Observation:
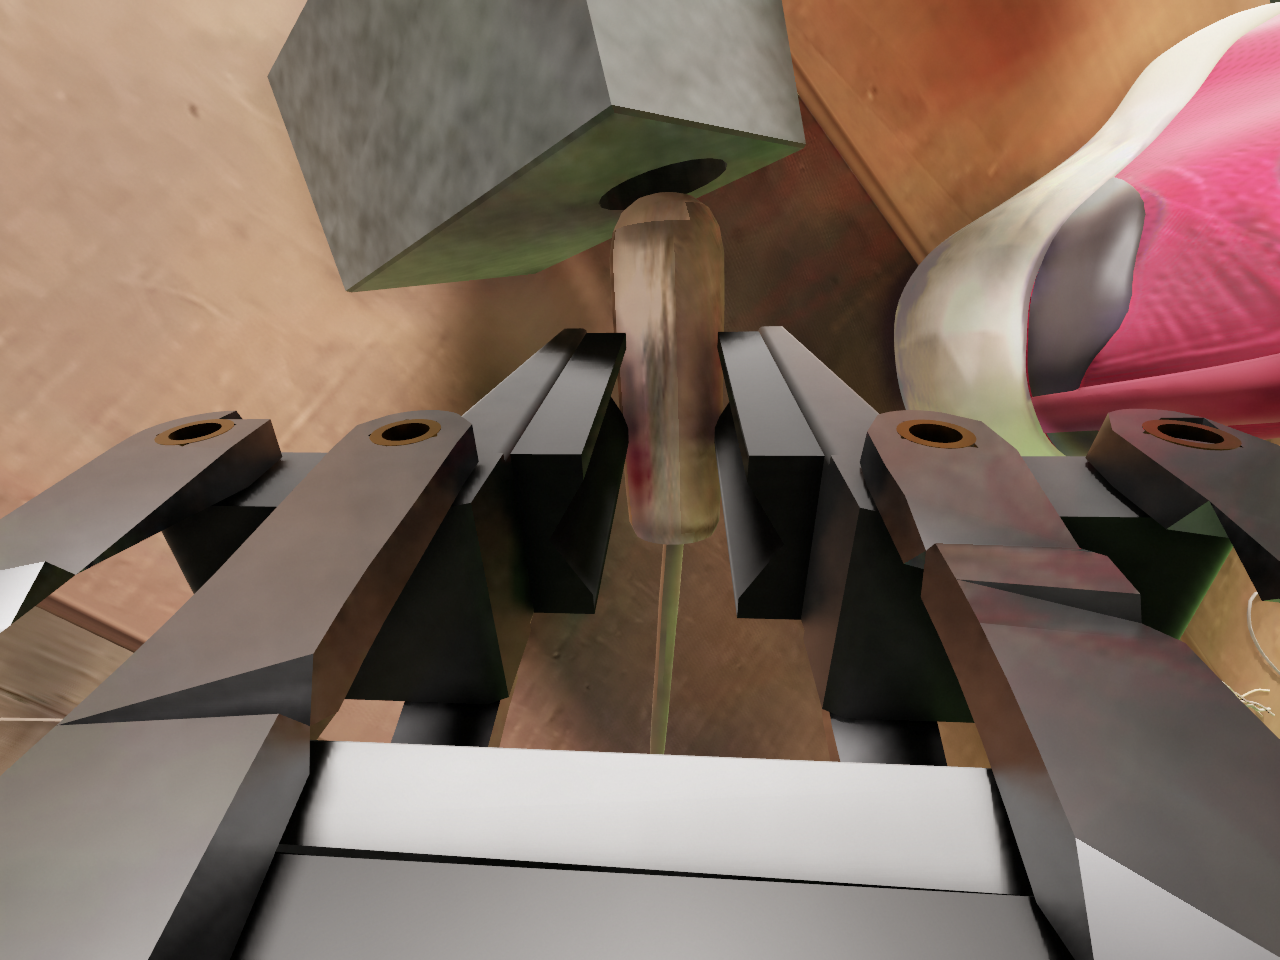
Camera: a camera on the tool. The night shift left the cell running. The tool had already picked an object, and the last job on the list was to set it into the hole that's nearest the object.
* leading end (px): x=664, y=196
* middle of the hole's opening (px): x=662, y=186
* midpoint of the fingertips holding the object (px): x=671, y=390
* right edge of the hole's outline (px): x=727, y=166
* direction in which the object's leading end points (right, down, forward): [-0.04, -0.97, -0.25]
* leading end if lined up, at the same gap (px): x=663, y=192
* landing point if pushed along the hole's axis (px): x=663, y=190
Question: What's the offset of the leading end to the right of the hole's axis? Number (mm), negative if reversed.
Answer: 0
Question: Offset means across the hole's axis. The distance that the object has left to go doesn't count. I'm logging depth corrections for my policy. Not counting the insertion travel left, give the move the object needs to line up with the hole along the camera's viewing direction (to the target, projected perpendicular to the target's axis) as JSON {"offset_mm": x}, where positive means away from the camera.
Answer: {"offset_mm": -3}
